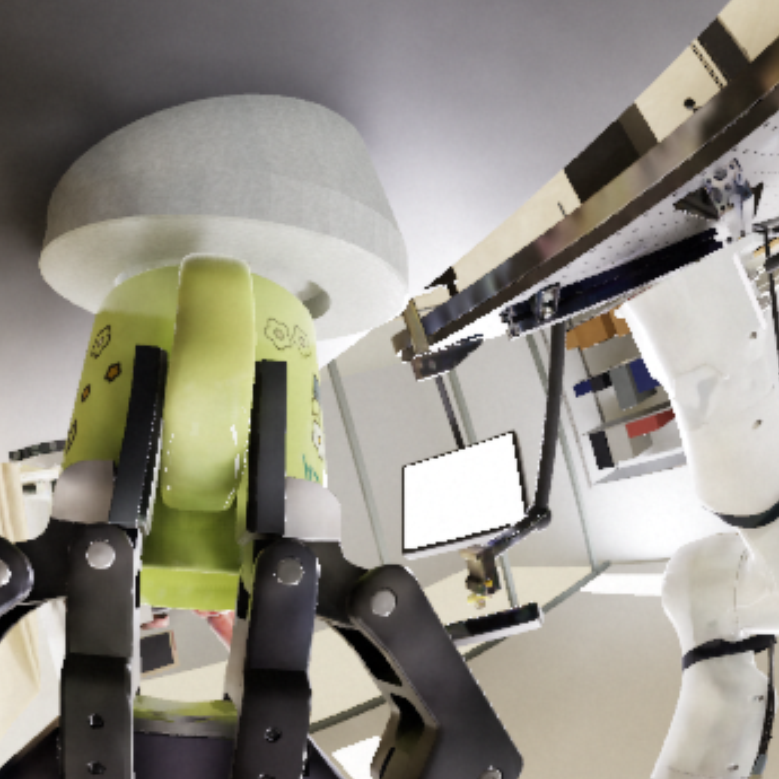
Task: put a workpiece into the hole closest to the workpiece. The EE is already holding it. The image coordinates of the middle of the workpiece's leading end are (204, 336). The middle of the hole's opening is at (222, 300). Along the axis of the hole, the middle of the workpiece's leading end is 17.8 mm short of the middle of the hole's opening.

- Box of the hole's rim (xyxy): [114, 258, 331, 329]
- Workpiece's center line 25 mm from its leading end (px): (199, 394)
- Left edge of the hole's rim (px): (115, 289)
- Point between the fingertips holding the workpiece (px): (208, 373)
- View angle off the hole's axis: 72°
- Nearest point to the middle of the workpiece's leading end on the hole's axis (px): (218, 343)
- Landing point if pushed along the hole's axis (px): (208, 292)
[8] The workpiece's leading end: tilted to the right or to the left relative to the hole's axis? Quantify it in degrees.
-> 1° left
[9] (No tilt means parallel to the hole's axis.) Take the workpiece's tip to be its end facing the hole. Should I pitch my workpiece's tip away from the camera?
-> No.
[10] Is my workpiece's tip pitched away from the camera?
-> Yes.
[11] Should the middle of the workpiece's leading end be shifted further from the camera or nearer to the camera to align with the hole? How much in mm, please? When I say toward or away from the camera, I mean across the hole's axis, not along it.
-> Hard to tell from this view: probably between 2 mm further and 15 mm further. A closer look or another angle would help.
